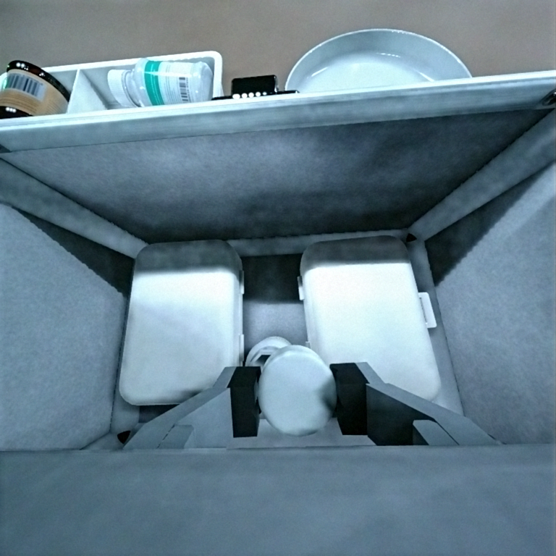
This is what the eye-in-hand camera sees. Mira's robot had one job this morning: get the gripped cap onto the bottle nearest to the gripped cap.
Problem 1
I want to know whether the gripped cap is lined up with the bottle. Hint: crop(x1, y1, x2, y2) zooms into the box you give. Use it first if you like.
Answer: crop(230, 310, 410, 490)
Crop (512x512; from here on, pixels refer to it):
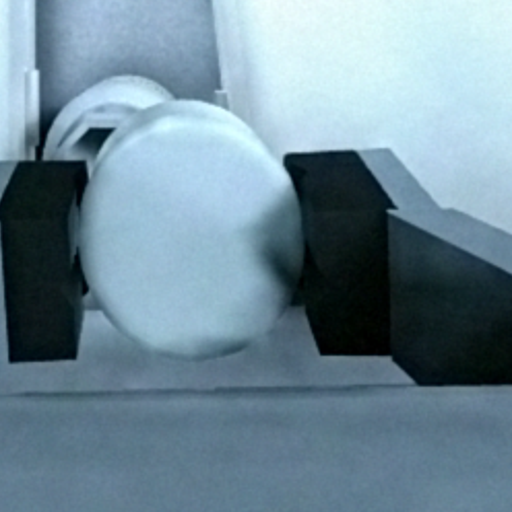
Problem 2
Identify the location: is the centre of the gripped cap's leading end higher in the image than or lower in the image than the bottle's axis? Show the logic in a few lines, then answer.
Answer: Leading end at [184, 200], bottle at [110, 184]
Gap along the axis ≈ 17.6 mm
Pushed straight on, it lands at [181, 174]
Its miss has a component of 11.2 px up in the image
Scale that way ≈ 5.9 px/mm
Offset = 11.2 / 5.9 = 1.9 mm
=> higher
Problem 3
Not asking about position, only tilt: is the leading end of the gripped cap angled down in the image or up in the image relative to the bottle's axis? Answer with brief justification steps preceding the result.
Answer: Leading end at [184, 200]
10 mm back along its center line: [189, 224]
If it were straight, that would be at [186, 220]
The difference has a component of 3.9 px down in the image
At about 8.13 px/mm, that's 3.9 / 8.13 = 0.5 mm
Its rear end leans asin(0.5 / 10) = 3° that way, so its leading end points up in the image
=> up
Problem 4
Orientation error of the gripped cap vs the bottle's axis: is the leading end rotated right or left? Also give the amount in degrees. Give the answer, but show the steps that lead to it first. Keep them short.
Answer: Leading end at [184, 200]
10 mm back along its center line: [189, 224]
If it were straight, that would be at [186, 220]
The difference has a component of 2.1 px right
At about 7.43 px/mm, that's 2.1 / 7.43 = 0.3 mm
Its rear end leans asin(0.3 / 10) = 2° that way, so its leading end points left
=> left, 2°
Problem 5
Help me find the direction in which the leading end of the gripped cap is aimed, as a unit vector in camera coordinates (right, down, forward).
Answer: [0.02, 0.19, 0.98]
